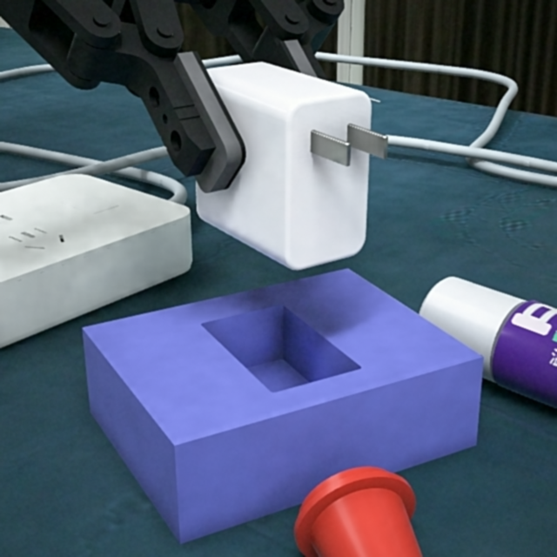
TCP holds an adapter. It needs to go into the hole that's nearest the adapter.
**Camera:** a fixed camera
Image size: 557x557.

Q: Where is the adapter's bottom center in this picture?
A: (278, 238)
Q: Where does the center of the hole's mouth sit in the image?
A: (277, 344)
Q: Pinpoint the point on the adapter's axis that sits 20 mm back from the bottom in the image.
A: (278, 176)
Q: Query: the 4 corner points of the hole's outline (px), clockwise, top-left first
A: (199, 323), (282, 304), (363, 368), (272, 393)
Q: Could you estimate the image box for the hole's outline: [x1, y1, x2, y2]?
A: [199, 304, 363, 393]
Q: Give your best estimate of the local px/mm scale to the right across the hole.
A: 3.1
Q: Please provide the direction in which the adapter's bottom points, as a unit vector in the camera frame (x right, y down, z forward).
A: [-0.01, 0.92, 0.40]
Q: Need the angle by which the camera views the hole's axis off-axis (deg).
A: 63
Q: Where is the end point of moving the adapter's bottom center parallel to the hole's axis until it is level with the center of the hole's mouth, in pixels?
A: (278, 337)
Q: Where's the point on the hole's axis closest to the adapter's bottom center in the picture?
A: (276, 244)
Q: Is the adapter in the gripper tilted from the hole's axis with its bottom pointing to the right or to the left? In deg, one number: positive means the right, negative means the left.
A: -1
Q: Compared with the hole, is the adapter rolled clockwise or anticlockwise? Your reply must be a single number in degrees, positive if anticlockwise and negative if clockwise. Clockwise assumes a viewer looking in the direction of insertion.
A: 7
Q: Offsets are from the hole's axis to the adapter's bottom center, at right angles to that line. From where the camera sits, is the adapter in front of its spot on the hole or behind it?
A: behind
